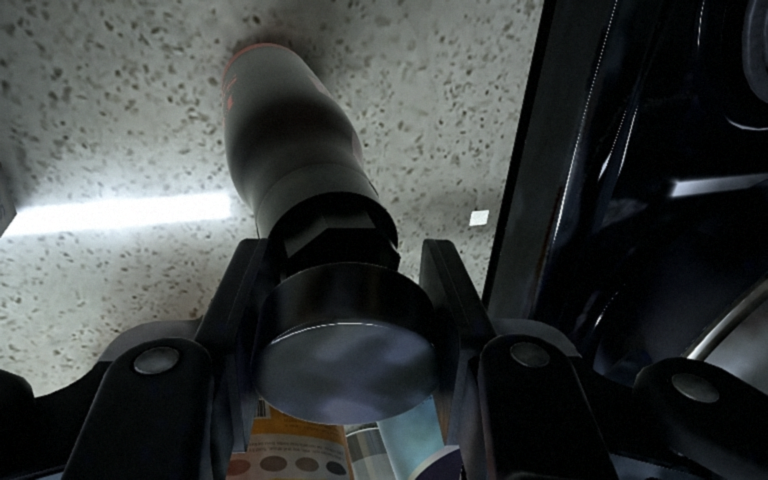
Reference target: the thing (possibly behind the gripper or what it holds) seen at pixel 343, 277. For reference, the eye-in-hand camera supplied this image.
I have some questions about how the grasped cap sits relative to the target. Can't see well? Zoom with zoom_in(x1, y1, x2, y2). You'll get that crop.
zoom_in(180, 150, 510, 480)
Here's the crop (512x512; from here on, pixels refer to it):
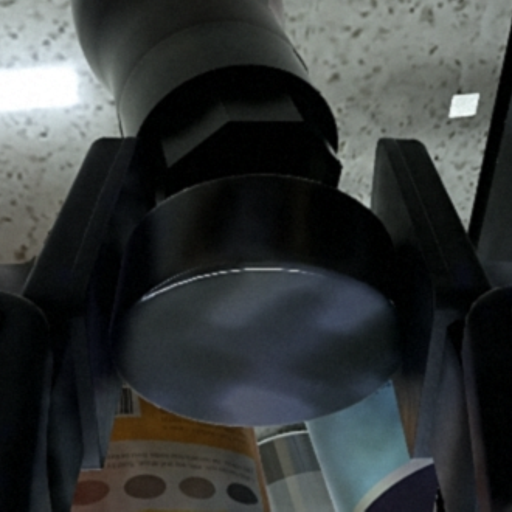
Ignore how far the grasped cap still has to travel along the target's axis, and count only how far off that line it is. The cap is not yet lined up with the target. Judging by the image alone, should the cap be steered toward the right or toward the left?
Toward the right
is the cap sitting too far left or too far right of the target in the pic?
too far left
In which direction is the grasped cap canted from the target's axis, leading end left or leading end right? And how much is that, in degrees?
16° right
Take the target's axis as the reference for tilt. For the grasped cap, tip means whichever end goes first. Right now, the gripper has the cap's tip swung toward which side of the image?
Right
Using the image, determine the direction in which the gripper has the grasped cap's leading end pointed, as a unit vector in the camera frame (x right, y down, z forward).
[-0.06, -0.66, 0.75]
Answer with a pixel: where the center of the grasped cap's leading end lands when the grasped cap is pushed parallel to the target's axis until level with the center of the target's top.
(231, 186)
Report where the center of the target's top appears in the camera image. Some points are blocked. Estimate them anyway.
(253, 197)
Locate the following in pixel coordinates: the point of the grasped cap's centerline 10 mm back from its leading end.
(261, 338)
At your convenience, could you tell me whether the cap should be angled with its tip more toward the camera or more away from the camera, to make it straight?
Away
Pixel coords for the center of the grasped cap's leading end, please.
(261, 266)
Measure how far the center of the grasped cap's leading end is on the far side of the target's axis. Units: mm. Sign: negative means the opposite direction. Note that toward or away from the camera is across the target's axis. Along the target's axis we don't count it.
-3
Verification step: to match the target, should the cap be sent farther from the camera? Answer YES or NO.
YES
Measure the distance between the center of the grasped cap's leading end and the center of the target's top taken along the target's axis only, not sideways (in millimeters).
17
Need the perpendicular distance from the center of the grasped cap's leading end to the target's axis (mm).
4
